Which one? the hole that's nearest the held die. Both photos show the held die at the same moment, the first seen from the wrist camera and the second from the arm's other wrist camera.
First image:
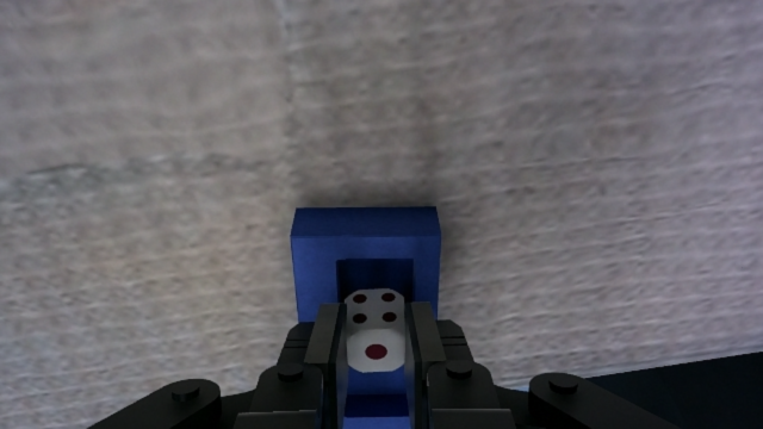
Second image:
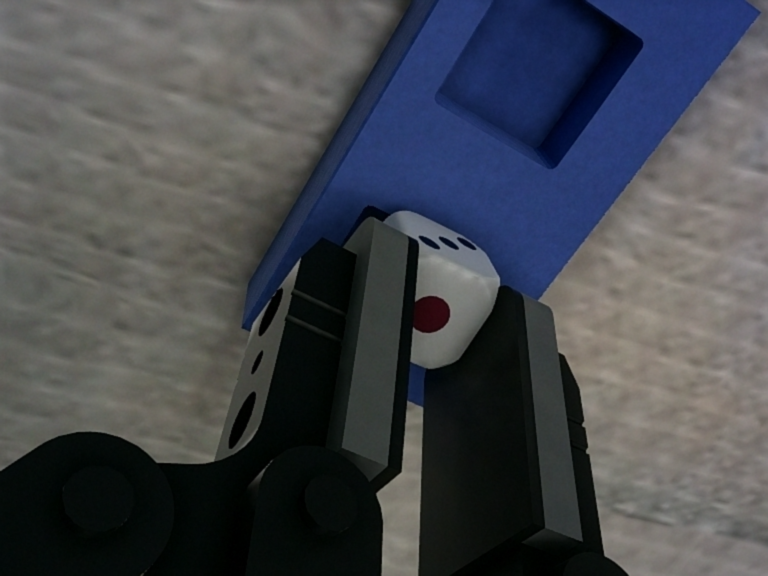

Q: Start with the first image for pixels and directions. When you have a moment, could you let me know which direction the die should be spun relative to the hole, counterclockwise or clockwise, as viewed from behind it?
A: Clockwise

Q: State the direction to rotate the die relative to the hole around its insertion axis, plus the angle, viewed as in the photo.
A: clockwise, 2°

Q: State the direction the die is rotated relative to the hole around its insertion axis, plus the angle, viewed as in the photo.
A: counterclockwise, 2°

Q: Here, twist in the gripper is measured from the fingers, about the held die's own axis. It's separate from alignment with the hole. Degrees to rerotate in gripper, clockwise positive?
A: +2°

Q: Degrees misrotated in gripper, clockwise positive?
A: -2°

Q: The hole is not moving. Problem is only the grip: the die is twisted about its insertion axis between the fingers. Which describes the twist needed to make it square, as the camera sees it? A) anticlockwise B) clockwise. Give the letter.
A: B

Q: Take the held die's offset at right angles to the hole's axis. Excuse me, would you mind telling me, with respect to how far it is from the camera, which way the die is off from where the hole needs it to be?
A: Too far from the camera

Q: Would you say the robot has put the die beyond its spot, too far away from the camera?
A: Yes

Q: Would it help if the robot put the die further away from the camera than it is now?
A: No

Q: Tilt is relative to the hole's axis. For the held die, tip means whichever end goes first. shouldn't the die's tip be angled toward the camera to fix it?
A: no

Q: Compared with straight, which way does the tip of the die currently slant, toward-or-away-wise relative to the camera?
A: Toward the camera

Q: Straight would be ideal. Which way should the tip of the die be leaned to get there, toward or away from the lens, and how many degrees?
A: Away from the lens, 3°
